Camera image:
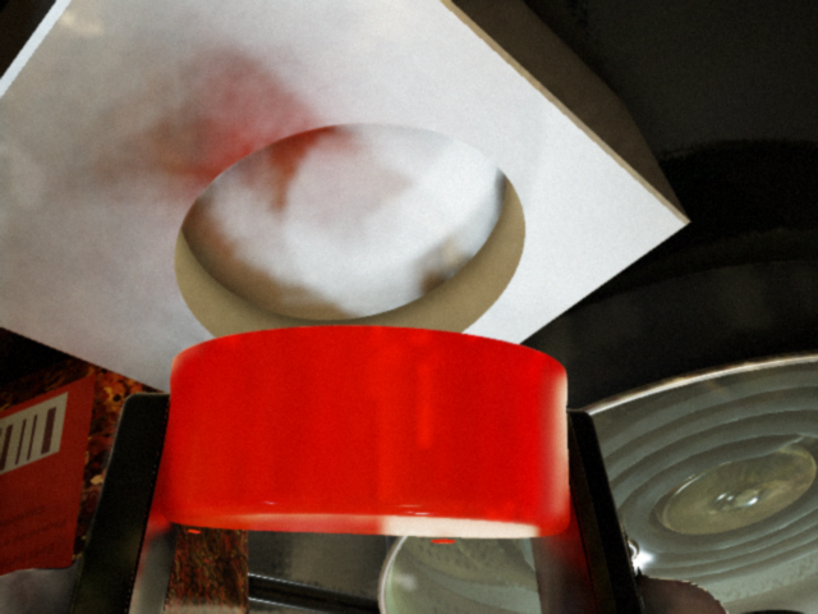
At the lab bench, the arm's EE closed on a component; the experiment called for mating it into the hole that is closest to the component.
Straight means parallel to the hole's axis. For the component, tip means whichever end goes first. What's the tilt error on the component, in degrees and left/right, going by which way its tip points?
10° right

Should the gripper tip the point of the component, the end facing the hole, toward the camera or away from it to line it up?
Away from it
